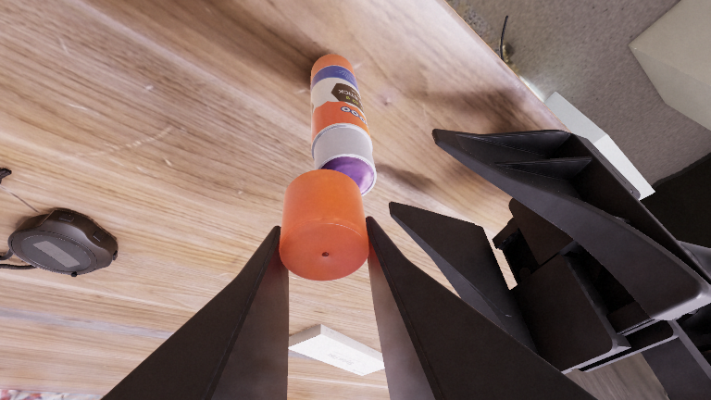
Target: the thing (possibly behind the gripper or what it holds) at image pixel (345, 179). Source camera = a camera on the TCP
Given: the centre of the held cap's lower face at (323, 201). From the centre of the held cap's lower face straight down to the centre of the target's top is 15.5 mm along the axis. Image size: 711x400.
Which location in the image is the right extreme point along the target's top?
(376, 176)

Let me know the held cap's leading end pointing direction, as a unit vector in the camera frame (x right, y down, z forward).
[-0.10, -0.62, 0.78]

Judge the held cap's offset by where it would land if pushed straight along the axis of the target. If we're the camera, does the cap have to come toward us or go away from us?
away from us

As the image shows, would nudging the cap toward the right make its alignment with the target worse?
No

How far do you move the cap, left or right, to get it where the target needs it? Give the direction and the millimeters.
9.1 mm right

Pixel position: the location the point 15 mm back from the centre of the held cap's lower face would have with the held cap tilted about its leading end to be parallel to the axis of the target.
(324, 235)

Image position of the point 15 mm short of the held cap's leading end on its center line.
(324, 231)

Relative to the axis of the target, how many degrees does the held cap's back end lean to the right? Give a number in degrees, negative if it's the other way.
0

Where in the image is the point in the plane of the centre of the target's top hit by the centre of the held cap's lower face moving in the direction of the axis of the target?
(322, 173)

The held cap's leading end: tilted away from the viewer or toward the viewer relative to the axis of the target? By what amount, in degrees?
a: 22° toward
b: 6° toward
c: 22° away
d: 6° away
d

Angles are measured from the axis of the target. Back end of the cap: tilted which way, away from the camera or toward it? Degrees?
Toward the camera, 6°

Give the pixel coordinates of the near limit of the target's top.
(344, 153)
